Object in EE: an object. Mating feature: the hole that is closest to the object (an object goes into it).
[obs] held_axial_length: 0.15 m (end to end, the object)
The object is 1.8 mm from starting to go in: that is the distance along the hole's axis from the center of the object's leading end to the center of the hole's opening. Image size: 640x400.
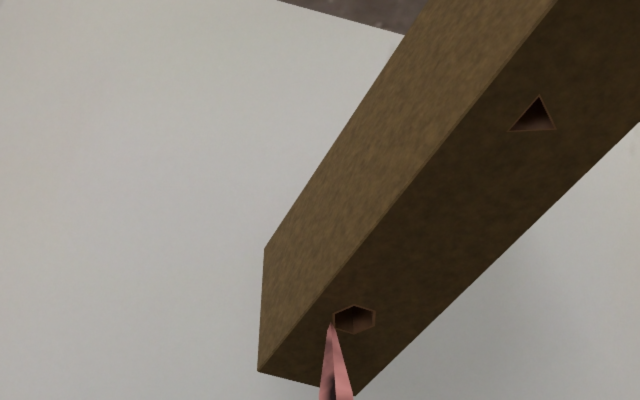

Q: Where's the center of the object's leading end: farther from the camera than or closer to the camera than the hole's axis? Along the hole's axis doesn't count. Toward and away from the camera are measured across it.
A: closer
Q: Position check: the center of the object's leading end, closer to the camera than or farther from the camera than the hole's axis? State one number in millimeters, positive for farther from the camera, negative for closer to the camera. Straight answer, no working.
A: -2.3
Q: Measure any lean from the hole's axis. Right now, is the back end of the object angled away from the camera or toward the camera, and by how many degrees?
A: Toward the camera, 7.8 degrees
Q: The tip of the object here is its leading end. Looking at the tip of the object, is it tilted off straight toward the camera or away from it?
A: Away
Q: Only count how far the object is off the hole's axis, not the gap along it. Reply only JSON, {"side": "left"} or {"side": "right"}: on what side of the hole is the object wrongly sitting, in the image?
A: {"side": "left"}
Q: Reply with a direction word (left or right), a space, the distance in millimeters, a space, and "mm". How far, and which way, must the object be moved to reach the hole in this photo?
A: right 4.9 mm
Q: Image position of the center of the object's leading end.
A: (330, 321)
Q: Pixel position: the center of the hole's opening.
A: (354, 319)
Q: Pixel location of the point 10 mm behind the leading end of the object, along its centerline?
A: (333, 358)
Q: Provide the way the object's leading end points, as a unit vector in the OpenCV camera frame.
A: [-0.04, -0.58, 0.82]
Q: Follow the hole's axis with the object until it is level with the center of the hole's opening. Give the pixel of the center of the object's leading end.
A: (330, 314)
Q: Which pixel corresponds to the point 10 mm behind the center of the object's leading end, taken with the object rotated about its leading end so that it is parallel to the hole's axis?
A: (332, 363)
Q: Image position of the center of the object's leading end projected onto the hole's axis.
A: (354, 326)
